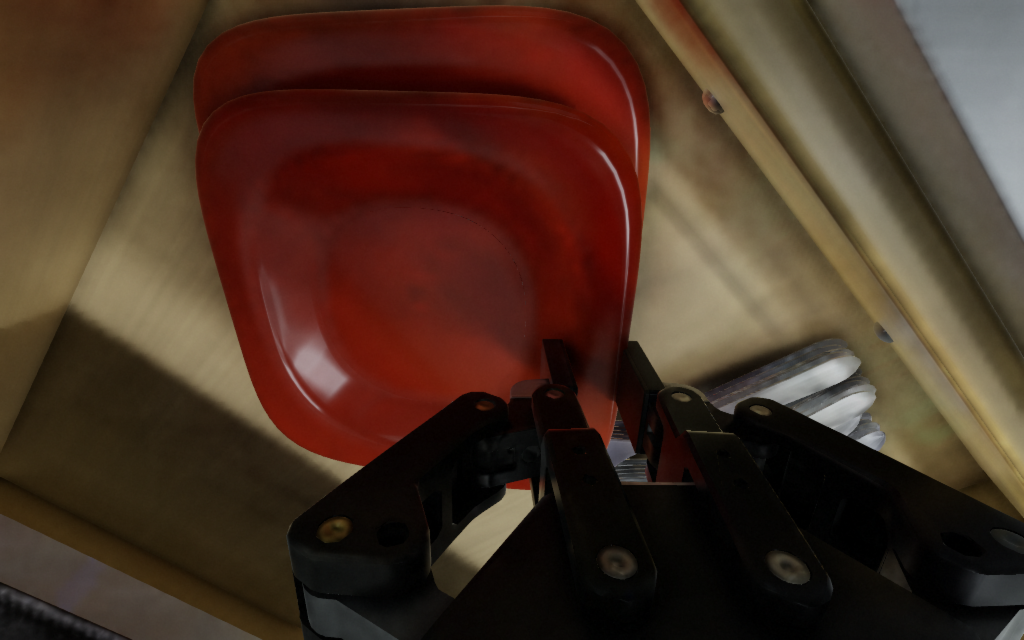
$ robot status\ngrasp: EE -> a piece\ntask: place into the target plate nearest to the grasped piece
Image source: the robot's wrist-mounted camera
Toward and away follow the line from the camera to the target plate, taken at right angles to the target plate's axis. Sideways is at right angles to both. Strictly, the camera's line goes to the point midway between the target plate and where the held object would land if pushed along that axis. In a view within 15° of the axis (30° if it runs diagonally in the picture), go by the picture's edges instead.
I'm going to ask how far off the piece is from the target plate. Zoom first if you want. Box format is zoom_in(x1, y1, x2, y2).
zoom_in(80, 0, 700, 620)
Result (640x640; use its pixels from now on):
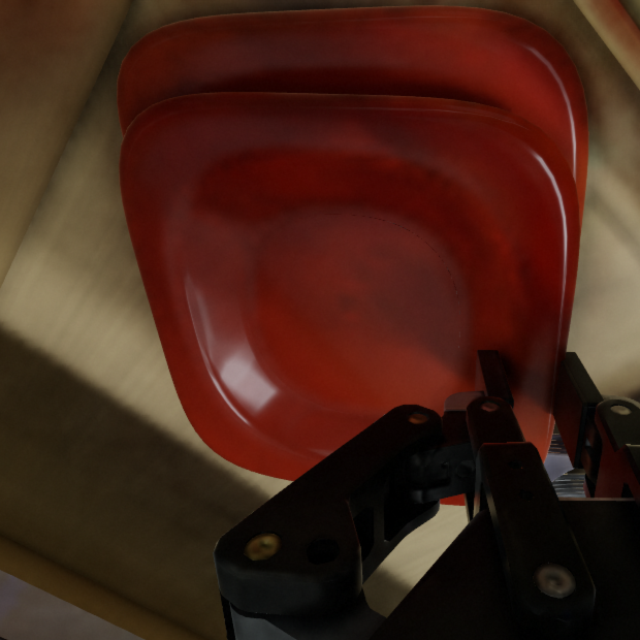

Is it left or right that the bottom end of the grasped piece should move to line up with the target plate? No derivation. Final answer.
left

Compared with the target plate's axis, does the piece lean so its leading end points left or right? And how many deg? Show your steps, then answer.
Leading end at (356, 318)
10 mm back along its center line: (347, 330)
If it were straight, that would be at (348, 333)
The difference has a component of 3.0 px left
At about 2.87 px/mm, that's 3.0 / 2.87 = 1.0 mm
Its rear end leans asin(1.0 / 10) = 6° that way, so its leading end points right
Final answer: right, 6 degrees

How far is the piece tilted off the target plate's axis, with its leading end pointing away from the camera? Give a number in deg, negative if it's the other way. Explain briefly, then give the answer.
Leading end at (356, 318)
10 mm back along its center line: (347, 330)
If it were straight, that would be at (348, 333)
The difference has a component of 1.3 px toward the camera
At about 2.22 px/mm, that's 1.3 / 2.22 = 0.6 mm
Its rear end leans asin(0.6 / 10) = 3° that way, so its leading end points away from the camera
Final answer: +3

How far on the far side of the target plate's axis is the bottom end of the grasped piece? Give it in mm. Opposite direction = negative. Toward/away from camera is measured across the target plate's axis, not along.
+13.8

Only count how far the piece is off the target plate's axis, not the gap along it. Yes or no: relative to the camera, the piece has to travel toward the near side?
Yes
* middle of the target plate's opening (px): (357, 266)
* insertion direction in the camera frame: [0.13, -0.55, 0.82]
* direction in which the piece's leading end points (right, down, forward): [0.19, -0.46, 0.87]
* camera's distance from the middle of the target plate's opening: 18.6 cm
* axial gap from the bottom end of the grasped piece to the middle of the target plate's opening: 10.0 mm
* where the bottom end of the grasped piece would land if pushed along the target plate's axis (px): (363, 304)
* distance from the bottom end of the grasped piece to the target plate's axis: 16.5 mm
